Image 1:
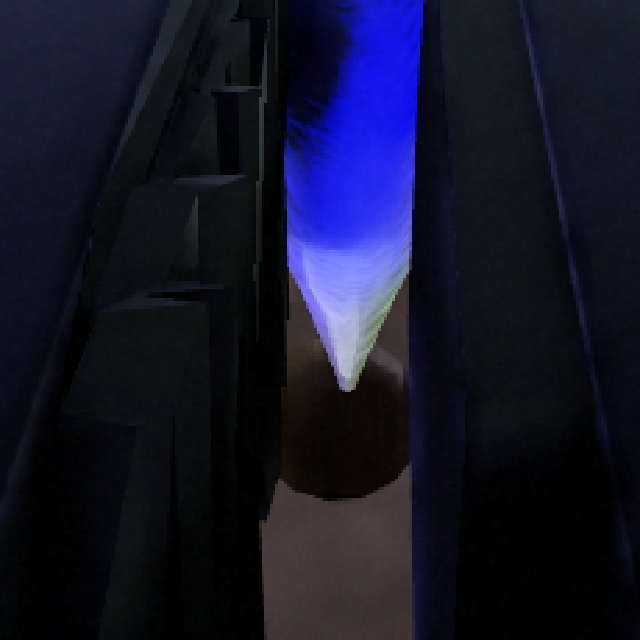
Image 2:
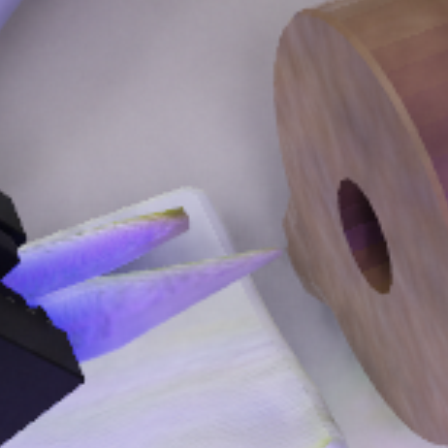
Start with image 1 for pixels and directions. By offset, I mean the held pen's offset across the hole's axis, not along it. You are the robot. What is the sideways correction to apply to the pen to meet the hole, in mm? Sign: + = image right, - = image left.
-1 mm
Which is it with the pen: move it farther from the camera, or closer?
Move it farther from the camera, 2 mm.
